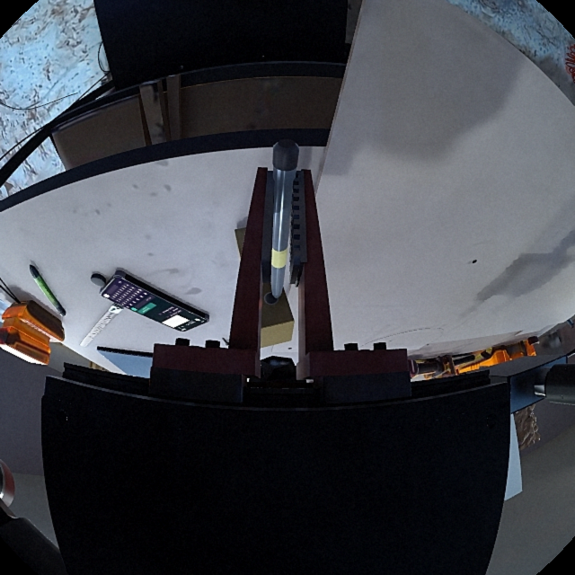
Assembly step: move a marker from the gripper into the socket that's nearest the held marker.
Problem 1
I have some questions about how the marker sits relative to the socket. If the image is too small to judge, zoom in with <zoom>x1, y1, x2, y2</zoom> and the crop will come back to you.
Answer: <zoom>240, 250, 340, 350</zoom>
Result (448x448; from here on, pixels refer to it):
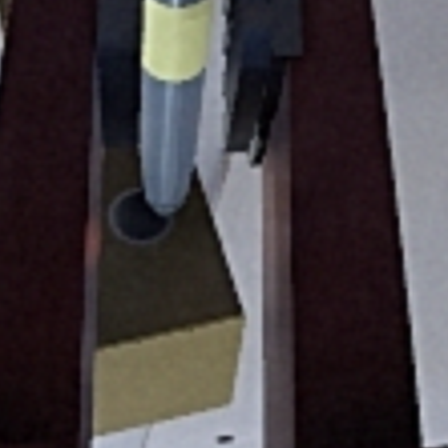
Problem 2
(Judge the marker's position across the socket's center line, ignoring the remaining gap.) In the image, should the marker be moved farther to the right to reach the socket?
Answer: No
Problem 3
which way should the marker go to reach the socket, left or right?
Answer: left
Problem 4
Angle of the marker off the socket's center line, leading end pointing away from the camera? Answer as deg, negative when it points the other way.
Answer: 7
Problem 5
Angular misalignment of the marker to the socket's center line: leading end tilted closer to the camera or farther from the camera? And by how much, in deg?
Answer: Farther, 7°
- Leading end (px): [164, 212]
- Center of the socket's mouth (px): [141, 215]
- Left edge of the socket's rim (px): [113, 215]
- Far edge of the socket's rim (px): [141, 192]
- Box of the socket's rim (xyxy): [113, 192, 169, 240]
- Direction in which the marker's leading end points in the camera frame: [-0.06, 0.43, 0.90]
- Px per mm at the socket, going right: 6.0
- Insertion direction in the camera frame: [-0.05, 0.54, 0.84]
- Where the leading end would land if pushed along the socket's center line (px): [164, 216]
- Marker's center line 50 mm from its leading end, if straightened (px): [168, 20]
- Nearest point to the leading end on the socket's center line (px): [141, 211]
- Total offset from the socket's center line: 3.8 mm
